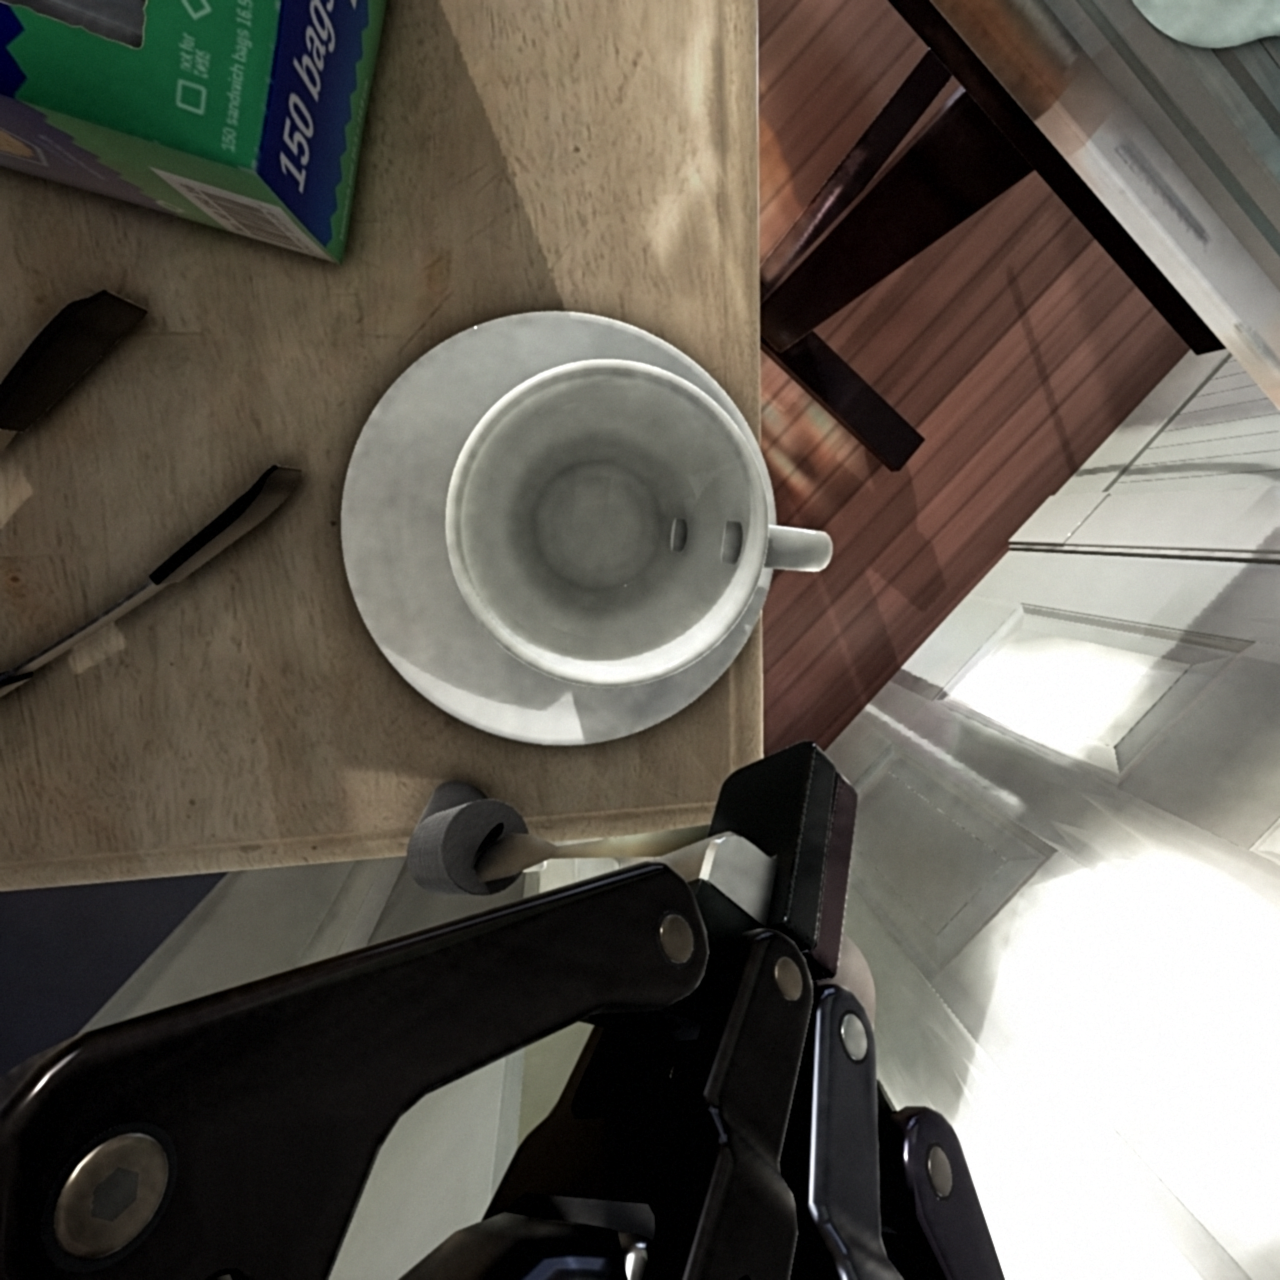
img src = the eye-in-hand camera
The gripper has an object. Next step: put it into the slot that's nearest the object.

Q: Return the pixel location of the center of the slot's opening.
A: (487, 846)
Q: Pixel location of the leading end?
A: (479, 858)
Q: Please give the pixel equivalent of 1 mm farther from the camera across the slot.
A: 2.7
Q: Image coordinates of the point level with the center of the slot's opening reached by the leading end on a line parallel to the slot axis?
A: (476, 859)
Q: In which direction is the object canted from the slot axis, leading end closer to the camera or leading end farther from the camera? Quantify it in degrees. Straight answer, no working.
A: 0 deg
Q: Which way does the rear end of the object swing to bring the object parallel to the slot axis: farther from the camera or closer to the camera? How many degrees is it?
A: 0 deg
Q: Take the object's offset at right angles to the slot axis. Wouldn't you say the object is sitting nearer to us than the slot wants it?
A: Yes
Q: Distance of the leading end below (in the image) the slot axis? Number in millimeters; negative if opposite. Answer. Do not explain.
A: 4.0
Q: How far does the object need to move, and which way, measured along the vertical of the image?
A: 4.0 mm toward the top
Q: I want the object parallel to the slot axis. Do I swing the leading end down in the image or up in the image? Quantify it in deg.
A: 0 deg
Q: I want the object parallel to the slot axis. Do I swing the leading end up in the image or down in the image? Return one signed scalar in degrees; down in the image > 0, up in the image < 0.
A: 0
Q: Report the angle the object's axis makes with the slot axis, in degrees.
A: 1
